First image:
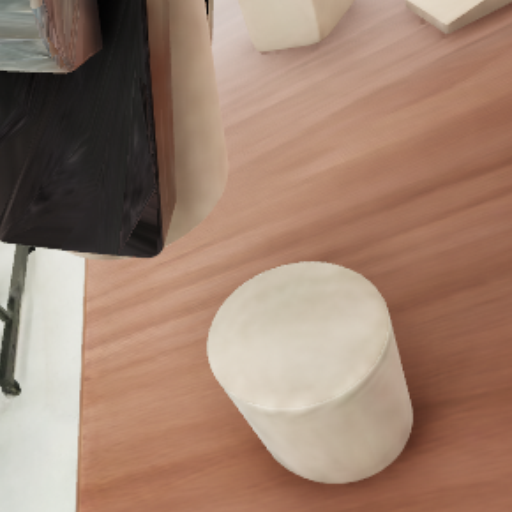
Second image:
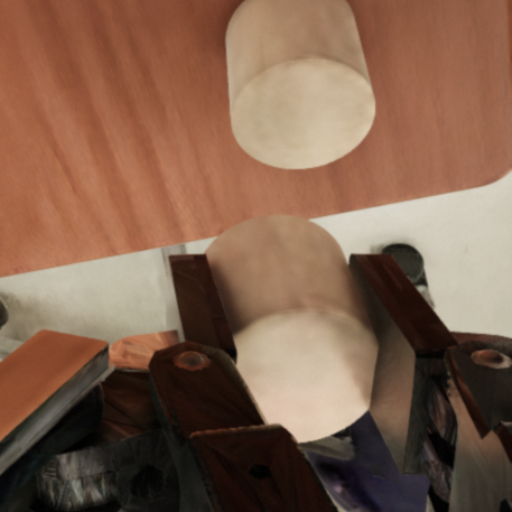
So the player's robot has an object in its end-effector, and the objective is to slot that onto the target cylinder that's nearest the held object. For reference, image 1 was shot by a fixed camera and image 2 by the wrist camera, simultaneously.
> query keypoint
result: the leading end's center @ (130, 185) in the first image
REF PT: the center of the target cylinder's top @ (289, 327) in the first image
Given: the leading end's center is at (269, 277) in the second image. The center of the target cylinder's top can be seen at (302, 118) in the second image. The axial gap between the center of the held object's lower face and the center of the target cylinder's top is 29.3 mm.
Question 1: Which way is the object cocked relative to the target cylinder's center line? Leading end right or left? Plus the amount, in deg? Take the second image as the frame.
6° left
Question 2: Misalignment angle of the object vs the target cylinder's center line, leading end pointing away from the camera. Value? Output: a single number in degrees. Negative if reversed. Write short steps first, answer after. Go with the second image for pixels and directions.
If it were straight, the object would be seen about 49° from end-on
It's seen about 36° from end-on
Its tail end leans 49 - 36 = 13° closer to the camera, so its leading end points farther from the camera
Answer: 13
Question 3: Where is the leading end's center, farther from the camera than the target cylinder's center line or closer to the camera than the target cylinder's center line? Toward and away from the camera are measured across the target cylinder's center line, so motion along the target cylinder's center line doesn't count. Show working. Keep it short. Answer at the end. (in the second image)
The second image: leading end at (269, 277), target cylinder at (302, 118)
The first image: leading end at (130, 185), target cylinder at (289, 327)
Let g be the gap along the axis, d the offset away from the second image's camera, and s the offset to the right in the second image
s ≈ -10.6 mm
In the second image it looks 29.1 mm out along the axis: 0.64 g + 0.77 d + 0.03 s = 29.1
In the first image it looks -12.0 mm across the axis (right is positive): -0.99 d - 0.17 s = -12.0
Solving: g = 29.2 mm, d = 13.9 mm
Answer: Farther
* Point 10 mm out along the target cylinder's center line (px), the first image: (271, 289)
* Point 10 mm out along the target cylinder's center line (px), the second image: (308, 150)
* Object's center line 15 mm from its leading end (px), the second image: (283, 326)
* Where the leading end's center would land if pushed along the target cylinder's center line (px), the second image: (258, 175)
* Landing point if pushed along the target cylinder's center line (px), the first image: (204, 303)
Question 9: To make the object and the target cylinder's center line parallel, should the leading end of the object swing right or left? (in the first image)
Right
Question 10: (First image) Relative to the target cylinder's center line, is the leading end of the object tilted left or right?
Left
